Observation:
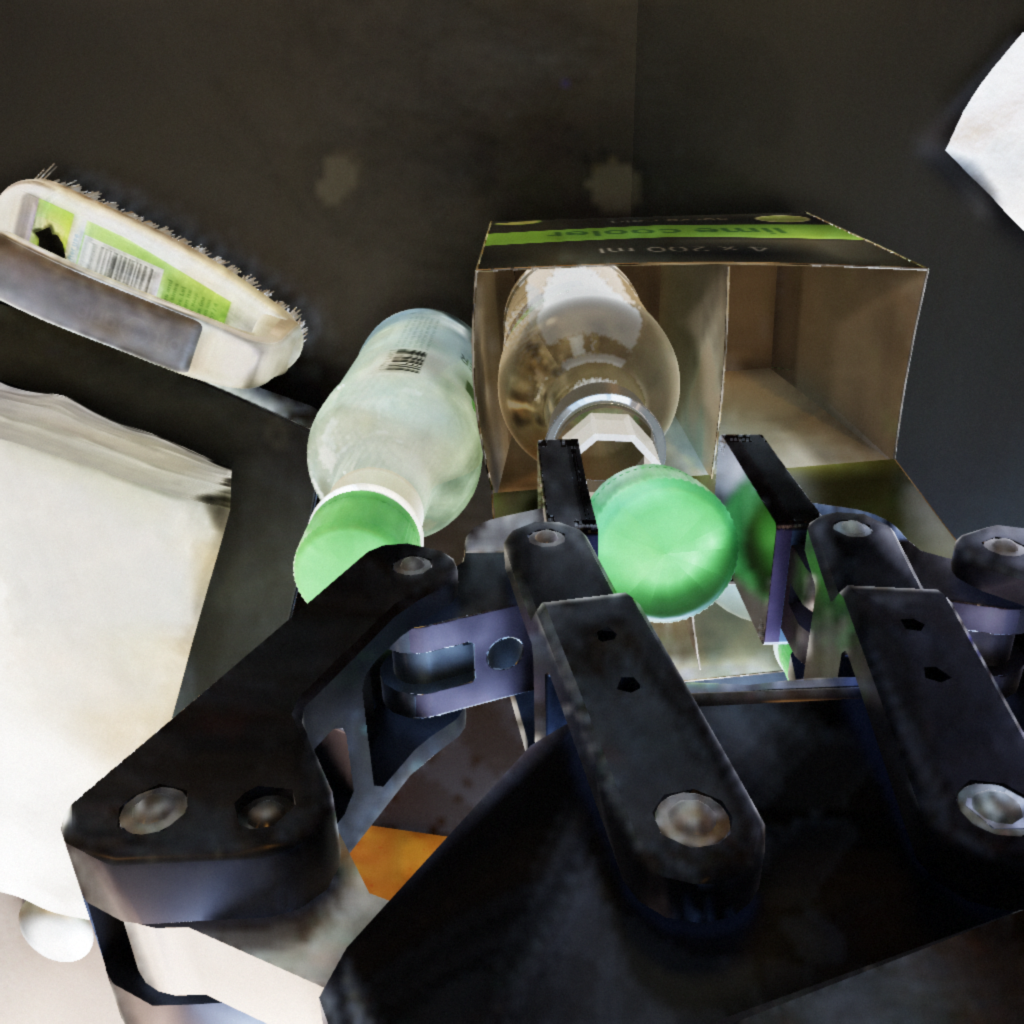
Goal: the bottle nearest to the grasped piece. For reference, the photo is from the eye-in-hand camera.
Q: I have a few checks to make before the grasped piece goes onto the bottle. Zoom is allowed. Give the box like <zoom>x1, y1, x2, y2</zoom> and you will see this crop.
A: <zoom>510, 390, 760, 640</zoom>
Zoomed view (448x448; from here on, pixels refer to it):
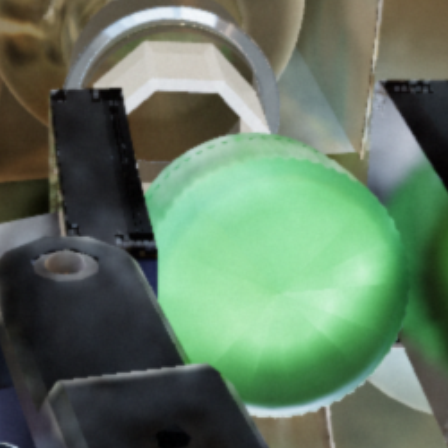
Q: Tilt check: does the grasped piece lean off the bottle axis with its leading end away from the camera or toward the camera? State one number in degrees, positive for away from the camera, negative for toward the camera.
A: 12
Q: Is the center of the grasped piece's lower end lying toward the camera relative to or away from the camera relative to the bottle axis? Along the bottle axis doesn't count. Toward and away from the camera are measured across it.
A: Away
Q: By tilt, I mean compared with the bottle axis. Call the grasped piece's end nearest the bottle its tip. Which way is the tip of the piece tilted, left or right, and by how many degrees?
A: Left, 5 degrees
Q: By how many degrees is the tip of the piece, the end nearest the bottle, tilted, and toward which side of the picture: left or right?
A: 5° to the left
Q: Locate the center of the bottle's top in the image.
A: [181, 161]
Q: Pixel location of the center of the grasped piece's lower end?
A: [249, 255]
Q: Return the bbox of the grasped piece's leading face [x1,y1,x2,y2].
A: [126, 132, 372, 374]
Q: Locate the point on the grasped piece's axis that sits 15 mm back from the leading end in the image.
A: [275, 288]
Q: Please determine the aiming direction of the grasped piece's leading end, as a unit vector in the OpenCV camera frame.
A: [-0.02, -0.19, 0.98]
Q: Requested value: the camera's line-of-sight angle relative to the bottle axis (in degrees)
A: 22 degrees
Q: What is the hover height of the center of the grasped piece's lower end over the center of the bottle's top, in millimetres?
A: 16.7 mm
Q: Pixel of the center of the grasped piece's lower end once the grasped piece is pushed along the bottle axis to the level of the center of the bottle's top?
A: [230, 192]
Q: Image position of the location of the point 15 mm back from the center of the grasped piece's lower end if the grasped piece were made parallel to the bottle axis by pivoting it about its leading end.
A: [269, 321]
